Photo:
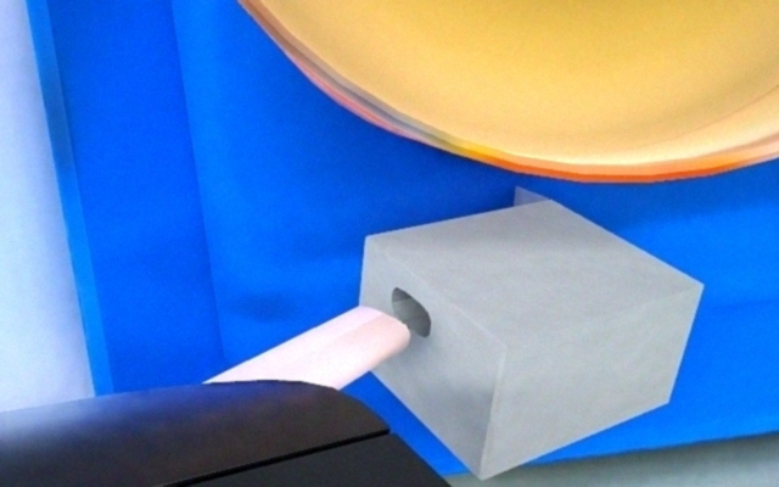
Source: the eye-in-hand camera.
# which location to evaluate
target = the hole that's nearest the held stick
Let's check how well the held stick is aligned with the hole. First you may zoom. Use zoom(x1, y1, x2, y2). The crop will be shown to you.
zoom(60, 77, 470, 487)
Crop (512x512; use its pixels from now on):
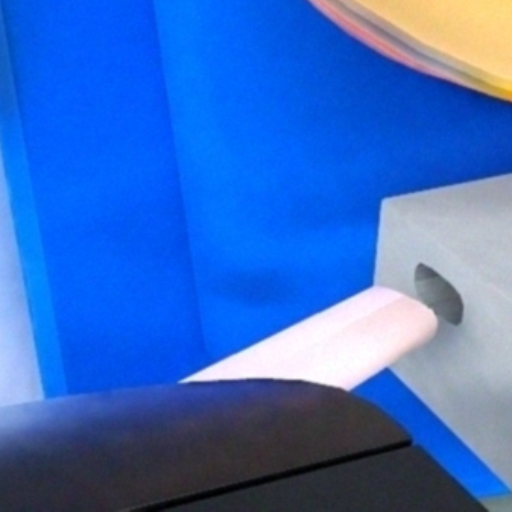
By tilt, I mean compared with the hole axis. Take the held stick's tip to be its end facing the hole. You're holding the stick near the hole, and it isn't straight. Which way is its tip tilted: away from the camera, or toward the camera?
away
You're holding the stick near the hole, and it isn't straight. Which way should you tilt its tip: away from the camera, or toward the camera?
toward
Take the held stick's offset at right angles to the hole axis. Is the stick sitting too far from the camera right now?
No
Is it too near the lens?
Yes
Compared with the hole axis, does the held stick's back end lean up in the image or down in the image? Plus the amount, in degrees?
Down, 8 degrees
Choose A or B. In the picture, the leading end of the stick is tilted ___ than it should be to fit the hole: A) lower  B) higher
B
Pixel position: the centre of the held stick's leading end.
(406, 309)
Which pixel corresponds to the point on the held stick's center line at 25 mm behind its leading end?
(305, 366)
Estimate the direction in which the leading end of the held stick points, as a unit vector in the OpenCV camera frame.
[0.49, -0.19, 0.85]
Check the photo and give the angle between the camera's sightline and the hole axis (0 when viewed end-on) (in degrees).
58 degrees
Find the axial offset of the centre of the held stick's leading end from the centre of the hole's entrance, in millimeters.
7.8 mm
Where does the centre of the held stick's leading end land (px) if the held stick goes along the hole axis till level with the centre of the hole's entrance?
(451, 297)
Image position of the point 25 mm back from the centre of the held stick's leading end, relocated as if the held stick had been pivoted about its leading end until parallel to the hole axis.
(247, 352)
